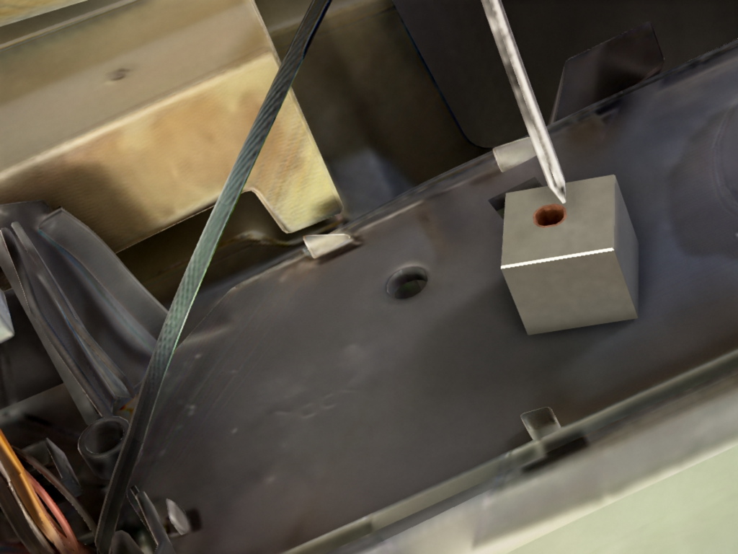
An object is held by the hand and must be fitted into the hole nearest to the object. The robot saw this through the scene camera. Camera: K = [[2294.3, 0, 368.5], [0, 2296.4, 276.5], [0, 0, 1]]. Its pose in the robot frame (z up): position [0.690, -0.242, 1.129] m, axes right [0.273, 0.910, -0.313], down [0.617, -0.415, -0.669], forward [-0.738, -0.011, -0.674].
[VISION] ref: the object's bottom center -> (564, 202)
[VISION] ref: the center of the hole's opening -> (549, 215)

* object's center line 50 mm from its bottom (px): (497, 26)
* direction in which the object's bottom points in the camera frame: [0.35, 0.80, 0.48]
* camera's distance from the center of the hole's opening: 56.3 cm
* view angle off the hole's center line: 47°
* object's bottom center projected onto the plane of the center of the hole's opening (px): (567, 210)
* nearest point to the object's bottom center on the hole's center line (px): (546, 207)

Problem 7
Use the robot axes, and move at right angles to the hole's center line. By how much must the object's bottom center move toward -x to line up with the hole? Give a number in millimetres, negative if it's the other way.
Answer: 1

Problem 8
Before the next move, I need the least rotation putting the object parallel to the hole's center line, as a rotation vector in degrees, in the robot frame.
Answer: [1, 14, 0]

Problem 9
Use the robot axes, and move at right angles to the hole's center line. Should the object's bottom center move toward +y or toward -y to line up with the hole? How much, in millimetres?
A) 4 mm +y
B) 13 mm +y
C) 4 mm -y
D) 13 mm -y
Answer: C

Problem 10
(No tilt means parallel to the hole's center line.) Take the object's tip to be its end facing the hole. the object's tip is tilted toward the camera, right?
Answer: yes

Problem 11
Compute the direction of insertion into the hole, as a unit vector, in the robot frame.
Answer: [0.00, 0.00, -1.00]
